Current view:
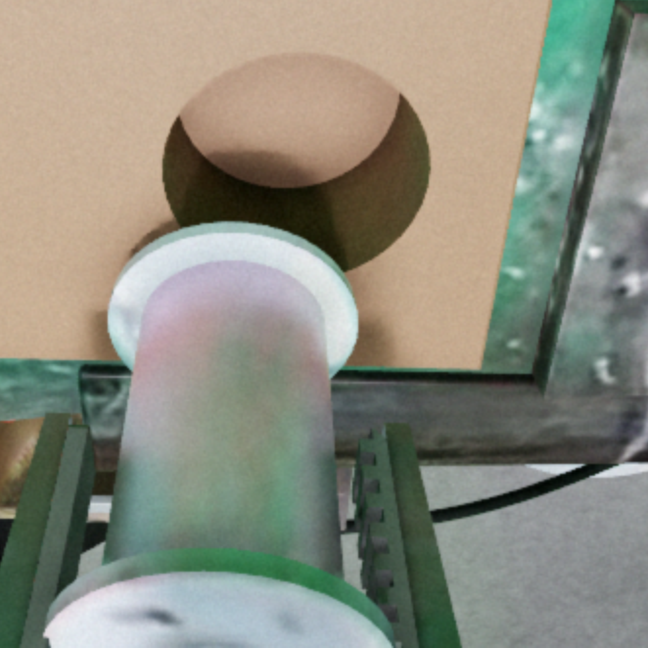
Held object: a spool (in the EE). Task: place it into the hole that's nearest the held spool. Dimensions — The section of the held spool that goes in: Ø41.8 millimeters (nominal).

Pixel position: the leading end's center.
(232, 316)

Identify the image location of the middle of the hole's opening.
(295, 174)

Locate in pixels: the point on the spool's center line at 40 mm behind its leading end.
(225, 550)

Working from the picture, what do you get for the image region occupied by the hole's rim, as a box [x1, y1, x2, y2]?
[162, 52, 430, 281]

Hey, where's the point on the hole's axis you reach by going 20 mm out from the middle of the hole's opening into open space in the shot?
(303, 250)

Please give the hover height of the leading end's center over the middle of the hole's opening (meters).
0.0047 m

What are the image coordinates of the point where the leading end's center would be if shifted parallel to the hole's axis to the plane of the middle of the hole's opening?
(233, 298)

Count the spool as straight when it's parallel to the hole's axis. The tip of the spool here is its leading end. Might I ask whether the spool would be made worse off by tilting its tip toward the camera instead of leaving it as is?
Yes

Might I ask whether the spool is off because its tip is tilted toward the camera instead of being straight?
Yes

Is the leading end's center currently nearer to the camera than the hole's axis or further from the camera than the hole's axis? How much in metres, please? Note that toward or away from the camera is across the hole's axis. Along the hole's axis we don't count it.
Further, 0.0251 m

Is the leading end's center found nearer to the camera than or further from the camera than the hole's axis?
Further

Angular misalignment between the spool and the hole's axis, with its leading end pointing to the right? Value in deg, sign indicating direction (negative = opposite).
1
